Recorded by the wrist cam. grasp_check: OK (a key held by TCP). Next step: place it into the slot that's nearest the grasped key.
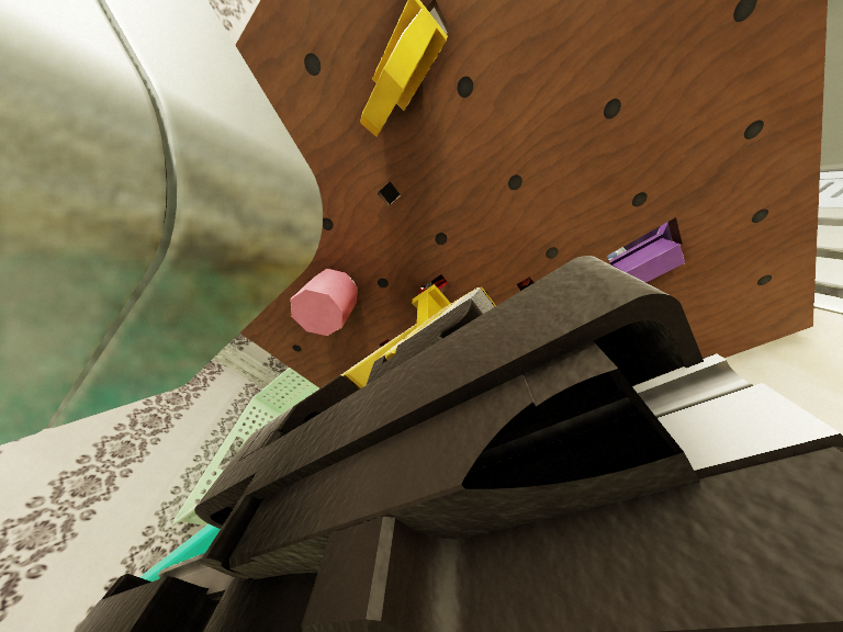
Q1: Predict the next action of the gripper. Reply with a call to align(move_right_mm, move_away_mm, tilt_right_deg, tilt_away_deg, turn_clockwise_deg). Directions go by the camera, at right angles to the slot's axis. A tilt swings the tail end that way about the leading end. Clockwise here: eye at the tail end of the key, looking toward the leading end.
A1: align(-2.0, -1.9, -1, -3, 0)
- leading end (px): (436, 292)
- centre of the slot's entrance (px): (433, 289)
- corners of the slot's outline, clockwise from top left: (415, 292), (441, 274), (451, 285), (425, 302)
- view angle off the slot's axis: 27°
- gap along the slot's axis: 1.1 mm
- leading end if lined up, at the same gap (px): (433, 289)
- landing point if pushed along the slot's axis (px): (436, 292)
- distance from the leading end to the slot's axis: 2.8 mm
